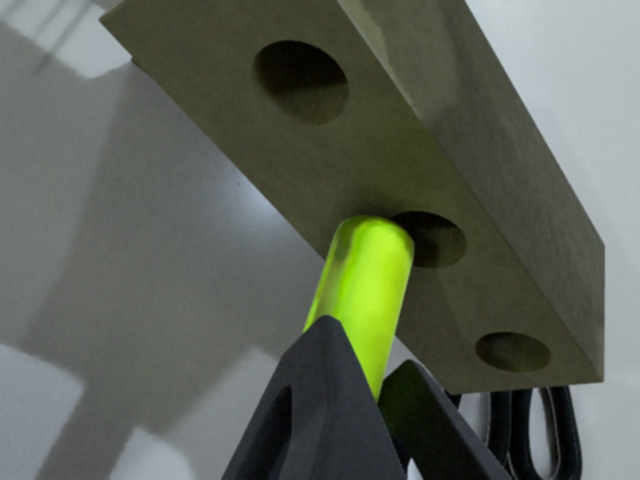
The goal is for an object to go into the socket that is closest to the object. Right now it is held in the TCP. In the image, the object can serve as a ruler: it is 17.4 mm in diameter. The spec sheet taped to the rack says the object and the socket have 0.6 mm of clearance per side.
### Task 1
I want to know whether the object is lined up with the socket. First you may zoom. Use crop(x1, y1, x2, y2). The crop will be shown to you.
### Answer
crop(220, 90, 540, 410)
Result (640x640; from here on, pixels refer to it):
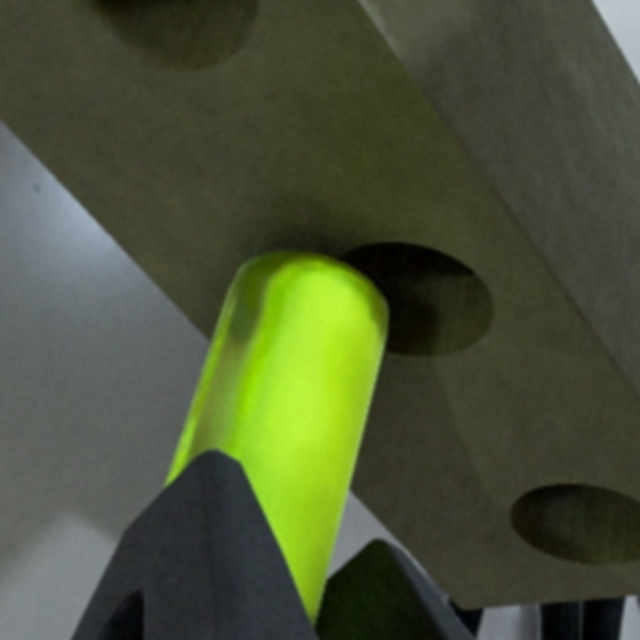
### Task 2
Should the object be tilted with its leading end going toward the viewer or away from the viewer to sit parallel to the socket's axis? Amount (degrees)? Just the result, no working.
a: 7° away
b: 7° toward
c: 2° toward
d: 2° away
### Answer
a
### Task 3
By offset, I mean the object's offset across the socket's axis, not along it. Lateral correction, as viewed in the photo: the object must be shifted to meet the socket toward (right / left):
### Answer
Right
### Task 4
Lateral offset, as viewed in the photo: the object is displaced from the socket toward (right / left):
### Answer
Left
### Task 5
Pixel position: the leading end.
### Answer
[313, 292]
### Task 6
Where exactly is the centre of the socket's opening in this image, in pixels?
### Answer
[406, 301]
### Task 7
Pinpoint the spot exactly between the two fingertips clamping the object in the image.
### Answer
[265, 535]
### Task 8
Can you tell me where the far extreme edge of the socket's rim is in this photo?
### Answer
[391, 352]
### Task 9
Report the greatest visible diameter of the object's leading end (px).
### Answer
158
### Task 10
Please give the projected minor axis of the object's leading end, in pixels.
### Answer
84
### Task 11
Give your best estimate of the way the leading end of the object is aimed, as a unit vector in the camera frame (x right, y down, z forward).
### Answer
[0.28, -0.82, 0.50]
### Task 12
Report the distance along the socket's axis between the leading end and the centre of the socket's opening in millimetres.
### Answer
2 mm
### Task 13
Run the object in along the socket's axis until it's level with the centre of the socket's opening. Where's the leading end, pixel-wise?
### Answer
[317, 277]
